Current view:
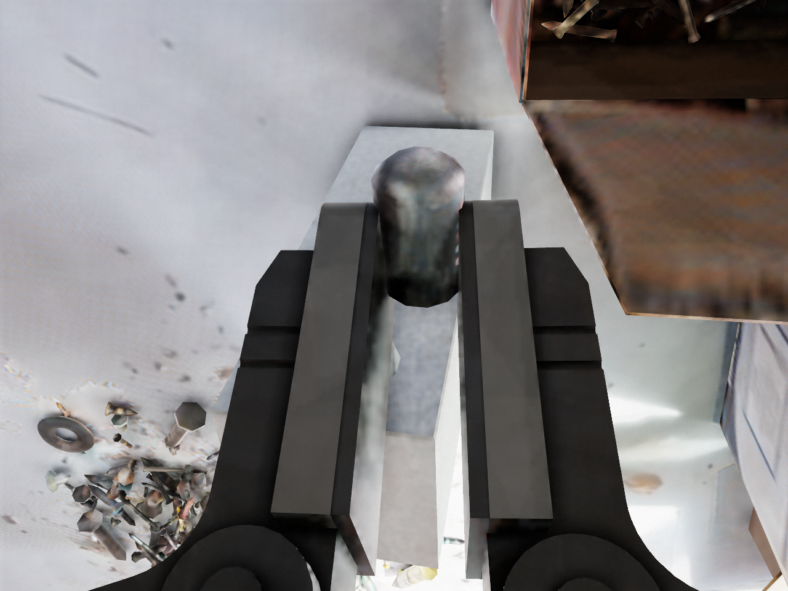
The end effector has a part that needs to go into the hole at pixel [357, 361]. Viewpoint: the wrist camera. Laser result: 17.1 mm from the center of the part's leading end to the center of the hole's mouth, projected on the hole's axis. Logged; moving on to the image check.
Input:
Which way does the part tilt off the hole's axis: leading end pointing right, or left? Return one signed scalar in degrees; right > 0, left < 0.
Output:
+1.1

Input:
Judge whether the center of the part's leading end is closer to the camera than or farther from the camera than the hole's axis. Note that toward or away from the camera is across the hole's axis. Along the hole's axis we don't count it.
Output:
closer

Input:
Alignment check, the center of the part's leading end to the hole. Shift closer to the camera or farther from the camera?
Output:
farther

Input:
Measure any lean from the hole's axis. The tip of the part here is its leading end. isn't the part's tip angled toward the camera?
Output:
no

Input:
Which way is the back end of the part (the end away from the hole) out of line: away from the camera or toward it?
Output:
Toward it

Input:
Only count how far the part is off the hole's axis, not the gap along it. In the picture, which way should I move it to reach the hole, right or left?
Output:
left

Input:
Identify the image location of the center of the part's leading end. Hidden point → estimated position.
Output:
(423, 278)

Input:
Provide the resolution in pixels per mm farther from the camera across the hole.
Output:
4.8

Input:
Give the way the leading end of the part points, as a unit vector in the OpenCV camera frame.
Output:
[0.07, 0.69, 0.72]

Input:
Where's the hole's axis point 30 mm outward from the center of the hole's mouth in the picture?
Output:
(334, 180)

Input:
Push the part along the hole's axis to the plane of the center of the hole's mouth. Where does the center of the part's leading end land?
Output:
(426, 372)

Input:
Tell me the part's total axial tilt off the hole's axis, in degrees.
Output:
7.2
